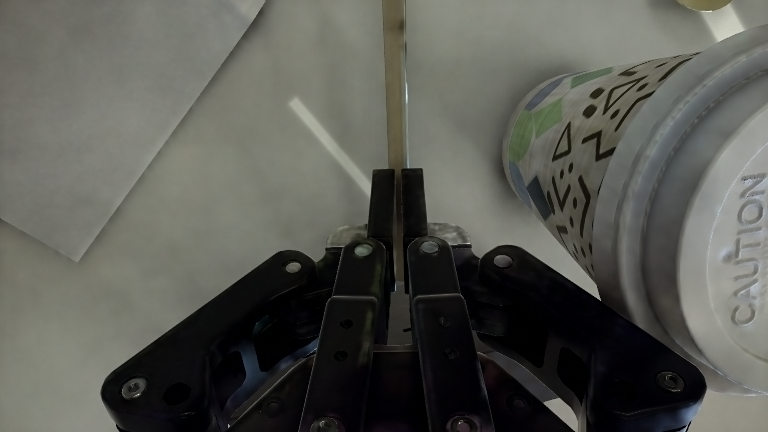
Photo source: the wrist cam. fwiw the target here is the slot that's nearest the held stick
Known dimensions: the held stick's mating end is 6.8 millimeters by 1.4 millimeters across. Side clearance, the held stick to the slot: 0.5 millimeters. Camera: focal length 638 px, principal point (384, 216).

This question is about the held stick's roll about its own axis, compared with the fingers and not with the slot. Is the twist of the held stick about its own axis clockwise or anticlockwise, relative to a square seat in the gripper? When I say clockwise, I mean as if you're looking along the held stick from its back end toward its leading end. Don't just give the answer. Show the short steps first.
Across its leading end, its midline runs from (393, 279) to (411, 282)
Square in the fingers, that would run from (392, 281) to (411, 280)
So it's rolled about 20° clockwise
Answer: Clockwise
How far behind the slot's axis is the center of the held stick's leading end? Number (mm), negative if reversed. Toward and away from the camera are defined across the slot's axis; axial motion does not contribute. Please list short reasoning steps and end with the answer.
Leading end at (402, 280), slot at (413, 328)
Gap along the axis ≈ 17.9 mm
Pushed straight in, it lands at (411, 326)
Its miss has a component of 2.6 px away from the viewer
Scale that way ≈ 1.3 px/mm
Offset = 2.6 / 1.3 = 2.0 mm
Answer: +2.0
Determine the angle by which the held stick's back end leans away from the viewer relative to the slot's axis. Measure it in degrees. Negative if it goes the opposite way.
-6
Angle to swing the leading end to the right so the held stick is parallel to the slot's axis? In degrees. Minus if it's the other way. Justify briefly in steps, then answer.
Leading end at (402, 280)
50 mm back along its center line: (398, 143)
If it were straight, that would be at (374, 142)
The difference has a component of 22.5 px to the right
At about 3.1 px/mm, that's 22.5 / 3.1 = 7.3 mm
Its back end leans asin(7.3 / 50) = 8° that way, so its leading end points to the left
Answer: +8
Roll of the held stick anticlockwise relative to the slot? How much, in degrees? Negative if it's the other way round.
-32
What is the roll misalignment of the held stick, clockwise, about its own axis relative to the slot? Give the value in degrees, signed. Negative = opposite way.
+32
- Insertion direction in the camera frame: [0.19, 0.94, 0.29]
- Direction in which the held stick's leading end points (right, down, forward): [0.04, 0.92, 0.39]
